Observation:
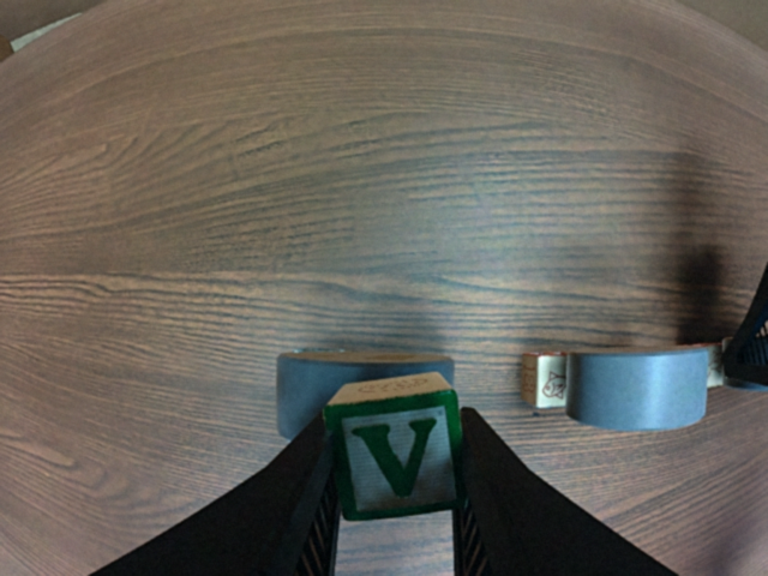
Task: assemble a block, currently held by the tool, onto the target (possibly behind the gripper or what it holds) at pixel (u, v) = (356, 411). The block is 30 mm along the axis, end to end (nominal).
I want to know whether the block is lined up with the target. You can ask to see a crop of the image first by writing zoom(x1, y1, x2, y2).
zoom(280, 310, 510, 540)
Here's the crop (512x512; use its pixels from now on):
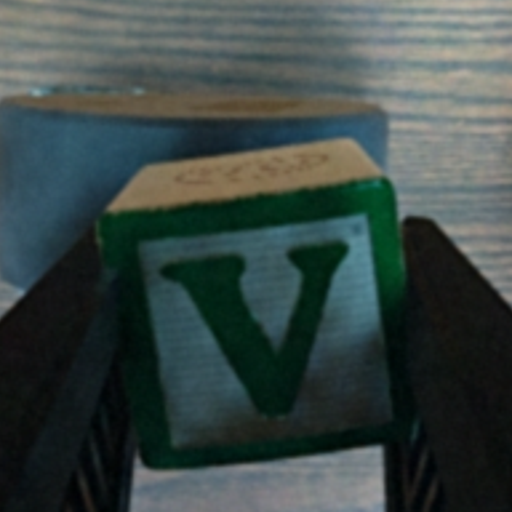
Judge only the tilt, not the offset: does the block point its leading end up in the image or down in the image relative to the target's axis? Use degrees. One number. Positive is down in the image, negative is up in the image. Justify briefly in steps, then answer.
Leading end at x=261, y=258
30 mm back along its center line: x=263, y=338
If it were straight, that would be at x=264, y=330
The difference has a component of 7.3 px down in the image
At about 9.34 px/mm, that's 7.3 / 9.34 = 0.8 mm
Its tail end leans asin(0.8 / 30) = 2° that way, so its leading end points up in the image
Answer: -2
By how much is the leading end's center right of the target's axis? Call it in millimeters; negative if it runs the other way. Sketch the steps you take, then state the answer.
Leading end at x=261, y=258, target at x=170, y=227
Gap along the axis ≈ 12.6 mm
Pushed straight on, it lands at x=260, y=237
Its miss has a component of 90.9 px right
Scale that way ≈ 6.75 px/mm
Offset = 90.9 / 6.75 = 13.5 mm
Answer: 13.5
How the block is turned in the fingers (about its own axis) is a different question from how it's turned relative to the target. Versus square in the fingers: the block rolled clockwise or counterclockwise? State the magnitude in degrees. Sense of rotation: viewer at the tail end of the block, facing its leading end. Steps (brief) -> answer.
Across its leading end, its midline runs from x=152, y=270 to x=371, y=241
Square in the fingers, that would run from x=151, y=255 to x=371, y=256
So it's rolled about 8° counterclockwise
Answer: 8° counterclockwise
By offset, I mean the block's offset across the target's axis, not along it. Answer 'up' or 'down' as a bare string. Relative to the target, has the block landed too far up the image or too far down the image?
down
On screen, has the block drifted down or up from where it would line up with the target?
Down
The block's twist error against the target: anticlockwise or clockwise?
The twist error is anticlockwise.
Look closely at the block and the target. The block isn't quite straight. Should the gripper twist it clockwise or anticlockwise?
clockwise
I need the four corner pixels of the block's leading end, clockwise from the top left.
x=136, y=165, x=357, y=135, x=383, y=340, x=169, y=368
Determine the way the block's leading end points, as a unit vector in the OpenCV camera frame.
[0.03, 0.10, 0.99]
